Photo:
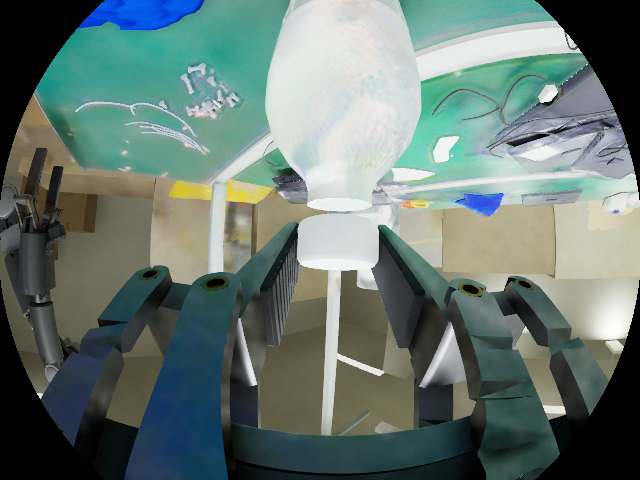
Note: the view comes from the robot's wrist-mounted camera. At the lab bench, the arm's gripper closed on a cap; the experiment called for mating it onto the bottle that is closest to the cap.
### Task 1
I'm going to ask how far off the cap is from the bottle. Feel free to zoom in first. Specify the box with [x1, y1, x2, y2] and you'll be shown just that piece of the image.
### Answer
[270, 160, 420, 310]
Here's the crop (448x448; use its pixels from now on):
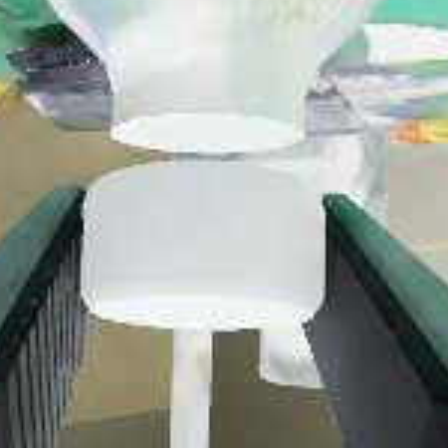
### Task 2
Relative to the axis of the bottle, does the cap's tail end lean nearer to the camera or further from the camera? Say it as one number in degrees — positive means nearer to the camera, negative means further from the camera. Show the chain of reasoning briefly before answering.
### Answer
If it were straight, the cap would be seen about 84° from end-on
It's seen about 72° from end-on
Its tail end leans 84 - 72 = 12° nearer to the camera, so its leading end points further from the camera
So: 12
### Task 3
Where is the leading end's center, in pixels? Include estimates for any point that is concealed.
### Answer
(204, 202)
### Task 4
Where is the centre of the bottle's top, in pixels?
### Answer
(207, 135)
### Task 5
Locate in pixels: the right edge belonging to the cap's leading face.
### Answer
(322, 205)
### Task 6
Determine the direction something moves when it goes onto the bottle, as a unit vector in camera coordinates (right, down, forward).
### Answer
[0.03, -1.00, 0.05]
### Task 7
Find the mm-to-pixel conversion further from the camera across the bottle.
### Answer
1.3
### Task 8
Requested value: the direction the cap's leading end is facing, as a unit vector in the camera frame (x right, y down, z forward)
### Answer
[0.04, -0.97, 0.25]
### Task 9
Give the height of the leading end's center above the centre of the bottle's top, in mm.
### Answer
10.8
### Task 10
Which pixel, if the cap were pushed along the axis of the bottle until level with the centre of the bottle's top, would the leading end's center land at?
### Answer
(205, 132)
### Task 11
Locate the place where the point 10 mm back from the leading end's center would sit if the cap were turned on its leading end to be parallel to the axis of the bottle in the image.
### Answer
(202, 269)
